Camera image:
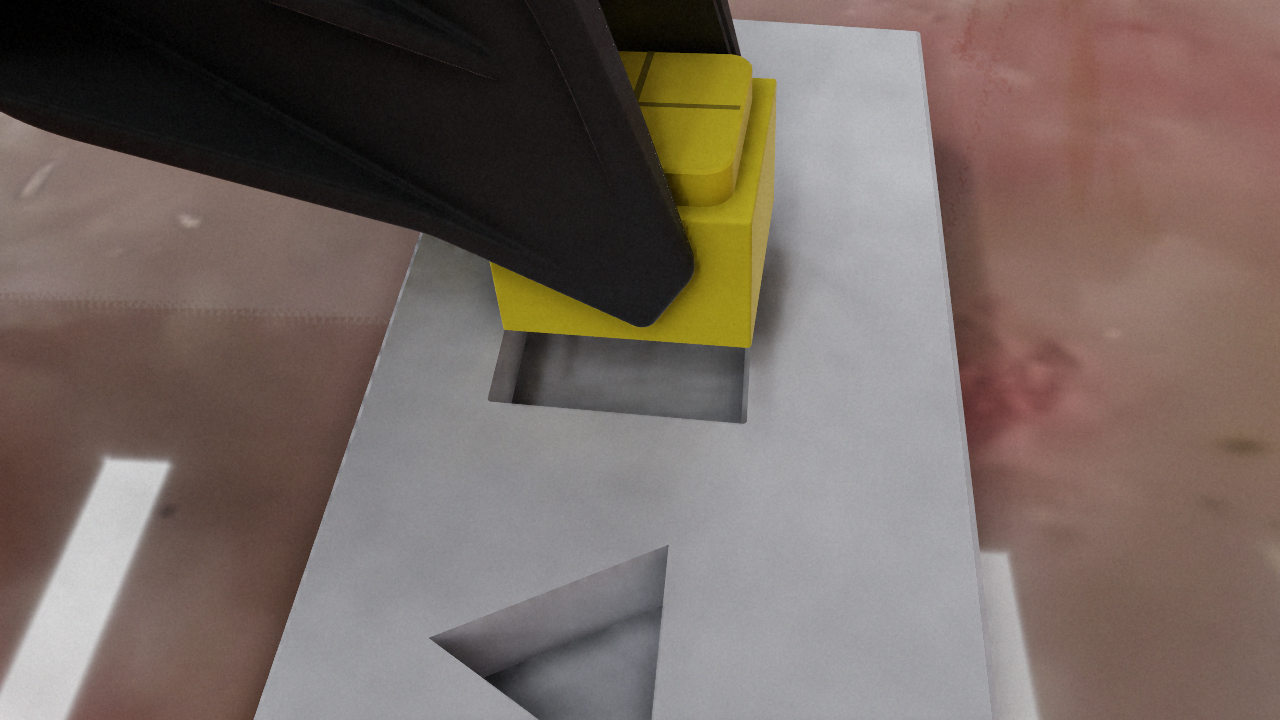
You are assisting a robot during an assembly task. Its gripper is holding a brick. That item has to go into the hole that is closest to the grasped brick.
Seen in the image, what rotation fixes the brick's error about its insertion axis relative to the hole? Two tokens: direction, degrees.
anticlockwise 4

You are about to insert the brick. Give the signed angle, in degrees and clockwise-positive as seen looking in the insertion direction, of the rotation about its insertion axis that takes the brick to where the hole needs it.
-4°

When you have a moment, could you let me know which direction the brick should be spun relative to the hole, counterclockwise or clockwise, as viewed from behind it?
Counterclockwise

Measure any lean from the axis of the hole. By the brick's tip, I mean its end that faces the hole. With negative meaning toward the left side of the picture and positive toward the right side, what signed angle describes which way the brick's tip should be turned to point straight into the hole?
-4°

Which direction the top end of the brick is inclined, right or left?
It is inclined to the left.

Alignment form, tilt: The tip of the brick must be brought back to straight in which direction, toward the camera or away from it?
The tip must be brought back 6° away from the camera.

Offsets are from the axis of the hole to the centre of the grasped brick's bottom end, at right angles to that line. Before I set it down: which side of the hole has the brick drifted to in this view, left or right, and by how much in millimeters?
Right, 2.1 millimeters

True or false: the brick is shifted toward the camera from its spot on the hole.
False
